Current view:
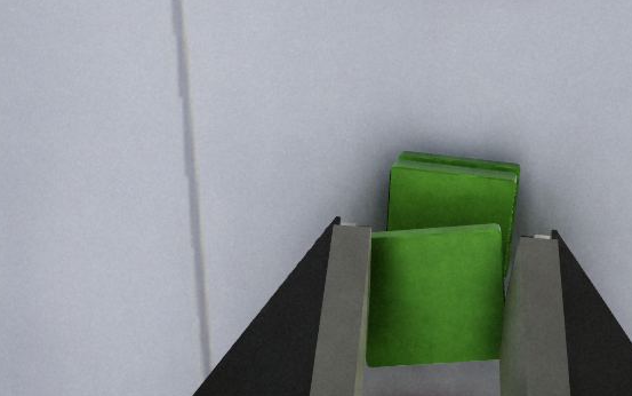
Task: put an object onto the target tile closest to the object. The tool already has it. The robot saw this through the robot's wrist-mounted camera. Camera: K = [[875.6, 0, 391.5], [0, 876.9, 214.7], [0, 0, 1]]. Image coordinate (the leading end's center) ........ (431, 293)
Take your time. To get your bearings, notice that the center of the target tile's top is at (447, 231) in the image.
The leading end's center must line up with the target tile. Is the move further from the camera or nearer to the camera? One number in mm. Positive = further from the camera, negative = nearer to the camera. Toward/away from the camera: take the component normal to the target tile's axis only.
0
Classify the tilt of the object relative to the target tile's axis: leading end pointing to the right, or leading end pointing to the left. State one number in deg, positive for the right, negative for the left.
-8
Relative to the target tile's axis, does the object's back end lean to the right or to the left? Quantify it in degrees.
8 deg right
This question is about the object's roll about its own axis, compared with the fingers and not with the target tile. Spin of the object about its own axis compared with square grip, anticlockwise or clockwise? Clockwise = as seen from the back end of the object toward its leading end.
anticlockwise
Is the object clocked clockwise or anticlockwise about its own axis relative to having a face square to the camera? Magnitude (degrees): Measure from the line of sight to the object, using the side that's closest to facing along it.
5 deg anticlockwise
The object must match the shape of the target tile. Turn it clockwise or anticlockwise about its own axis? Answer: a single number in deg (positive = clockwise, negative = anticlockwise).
9
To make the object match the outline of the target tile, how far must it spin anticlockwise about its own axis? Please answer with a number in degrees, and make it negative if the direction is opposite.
-9
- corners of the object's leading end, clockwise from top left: (351, 233), (500, 222), (507, 351), (367, 360)
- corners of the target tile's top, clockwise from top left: (389, 165), (516, 180), (502, 295), (382, 279)
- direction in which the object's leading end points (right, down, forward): [0.04, -0.38, 0.92]
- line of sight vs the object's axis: 28 deg
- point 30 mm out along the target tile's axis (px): (427, 296)
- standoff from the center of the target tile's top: 28 mm
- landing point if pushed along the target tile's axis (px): (449, 233)
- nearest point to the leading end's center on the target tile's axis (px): (428, 292)
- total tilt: 8 deg
